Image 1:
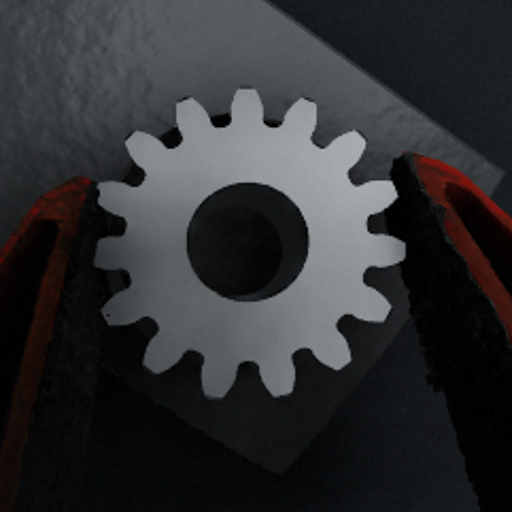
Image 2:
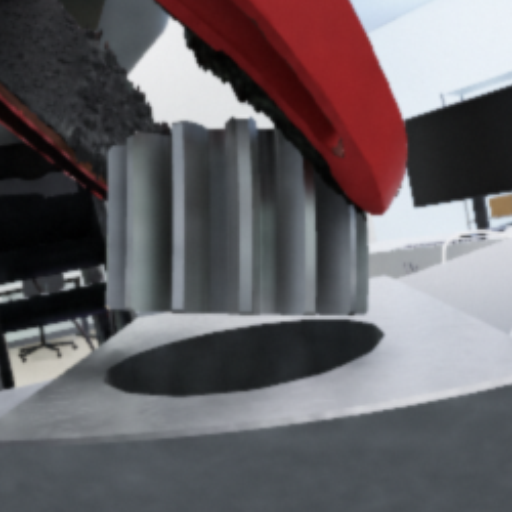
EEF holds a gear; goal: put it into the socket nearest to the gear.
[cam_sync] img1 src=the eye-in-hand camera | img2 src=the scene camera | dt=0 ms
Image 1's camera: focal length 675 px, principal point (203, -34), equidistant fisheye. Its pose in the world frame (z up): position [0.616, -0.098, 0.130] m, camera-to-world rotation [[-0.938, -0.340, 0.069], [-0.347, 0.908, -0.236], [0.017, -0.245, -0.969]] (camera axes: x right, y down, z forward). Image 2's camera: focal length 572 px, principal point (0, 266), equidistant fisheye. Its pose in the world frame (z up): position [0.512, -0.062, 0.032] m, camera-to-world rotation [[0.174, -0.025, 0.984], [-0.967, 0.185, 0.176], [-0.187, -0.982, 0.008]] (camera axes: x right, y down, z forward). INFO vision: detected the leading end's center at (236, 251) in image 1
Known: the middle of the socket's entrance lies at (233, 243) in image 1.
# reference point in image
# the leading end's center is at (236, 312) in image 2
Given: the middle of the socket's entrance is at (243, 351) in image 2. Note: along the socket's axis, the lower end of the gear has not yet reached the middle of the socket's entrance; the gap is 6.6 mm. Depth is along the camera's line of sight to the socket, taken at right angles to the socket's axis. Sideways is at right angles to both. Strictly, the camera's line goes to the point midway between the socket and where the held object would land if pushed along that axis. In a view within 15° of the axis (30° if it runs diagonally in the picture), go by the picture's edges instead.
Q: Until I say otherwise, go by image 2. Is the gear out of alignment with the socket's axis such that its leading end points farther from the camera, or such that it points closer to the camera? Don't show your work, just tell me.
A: Closer
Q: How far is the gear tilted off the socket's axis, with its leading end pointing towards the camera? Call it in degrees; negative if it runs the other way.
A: 7
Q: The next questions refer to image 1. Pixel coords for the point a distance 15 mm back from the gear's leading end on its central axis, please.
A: (242, 246)
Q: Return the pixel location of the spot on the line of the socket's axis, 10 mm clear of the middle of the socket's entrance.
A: (236, 253)
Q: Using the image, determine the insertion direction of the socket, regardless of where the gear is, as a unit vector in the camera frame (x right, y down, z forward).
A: [-0.02, 0.25, 0.97]
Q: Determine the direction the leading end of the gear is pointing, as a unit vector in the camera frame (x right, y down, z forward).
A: [-0.01, 0.46, 0.89]
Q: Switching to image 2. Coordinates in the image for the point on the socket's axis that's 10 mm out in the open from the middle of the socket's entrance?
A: (234, 290)
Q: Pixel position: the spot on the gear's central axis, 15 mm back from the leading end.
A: (237, 217)
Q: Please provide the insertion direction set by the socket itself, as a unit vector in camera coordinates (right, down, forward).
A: [0.19, 0.98, -0.01]
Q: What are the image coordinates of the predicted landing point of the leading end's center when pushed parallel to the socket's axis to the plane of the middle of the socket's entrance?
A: (242, 351)
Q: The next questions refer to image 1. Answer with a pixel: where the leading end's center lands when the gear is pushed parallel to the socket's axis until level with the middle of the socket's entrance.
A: (233, 245)
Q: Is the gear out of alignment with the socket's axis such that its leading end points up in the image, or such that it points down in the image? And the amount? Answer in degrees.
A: 13° down
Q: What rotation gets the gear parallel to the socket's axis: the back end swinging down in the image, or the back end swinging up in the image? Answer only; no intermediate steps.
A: Down
